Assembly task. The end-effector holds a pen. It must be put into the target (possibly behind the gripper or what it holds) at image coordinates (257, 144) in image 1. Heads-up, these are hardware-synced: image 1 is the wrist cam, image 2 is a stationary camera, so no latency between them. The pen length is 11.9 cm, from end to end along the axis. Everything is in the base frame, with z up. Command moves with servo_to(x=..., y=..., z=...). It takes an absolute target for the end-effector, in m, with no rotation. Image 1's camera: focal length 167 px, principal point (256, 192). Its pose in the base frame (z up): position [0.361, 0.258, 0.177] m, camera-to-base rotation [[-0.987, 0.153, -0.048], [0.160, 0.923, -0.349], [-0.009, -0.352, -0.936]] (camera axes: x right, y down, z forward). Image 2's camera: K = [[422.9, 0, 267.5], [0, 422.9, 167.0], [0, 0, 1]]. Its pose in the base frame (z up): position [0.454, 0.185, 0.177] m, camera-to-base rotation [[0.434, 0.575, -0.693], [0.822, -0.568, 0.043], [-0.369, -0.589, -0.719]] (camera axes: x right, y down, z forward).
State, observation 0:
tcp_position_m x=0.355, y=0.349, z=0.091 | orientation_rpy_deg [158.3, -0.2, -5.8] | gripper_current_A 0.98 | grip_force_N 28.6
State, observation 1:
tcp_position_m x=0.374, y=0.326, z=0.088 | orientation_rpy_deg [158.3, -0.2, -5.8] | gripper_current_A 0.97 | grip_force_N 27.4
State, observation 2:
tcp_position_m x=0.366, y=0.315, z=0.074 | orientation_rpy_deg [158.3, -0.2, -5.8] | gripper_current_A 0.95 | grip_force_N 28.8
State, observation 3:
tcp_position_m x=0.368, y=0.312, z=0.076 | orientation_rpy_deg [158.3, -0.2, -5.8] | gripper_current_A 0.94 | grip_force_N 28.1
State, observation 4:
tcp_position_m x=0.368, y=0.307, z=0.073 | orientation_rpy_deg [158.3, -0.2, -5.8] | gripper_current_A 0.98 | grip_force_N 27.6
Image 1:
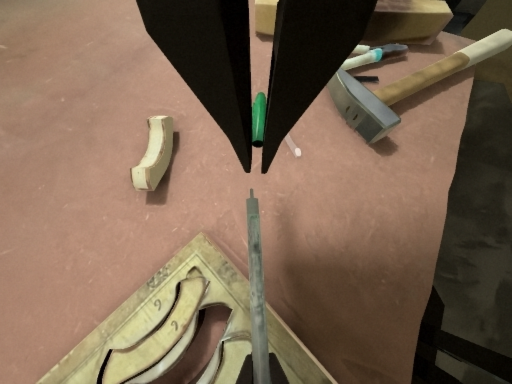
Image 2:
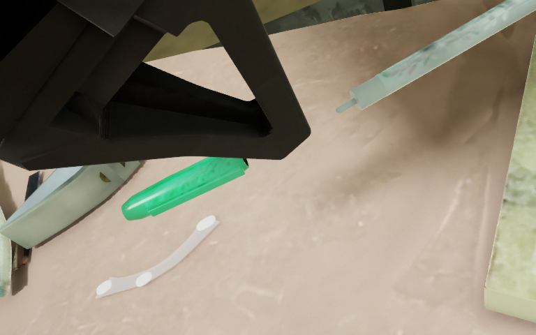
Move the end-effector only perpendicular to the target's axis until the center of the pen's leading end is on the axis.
servo_to(x=0.366, y=0.307, z=0.071)
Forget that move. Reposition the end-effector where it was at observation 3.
servo_to(x=0.368, y=0.312, z=0.076)
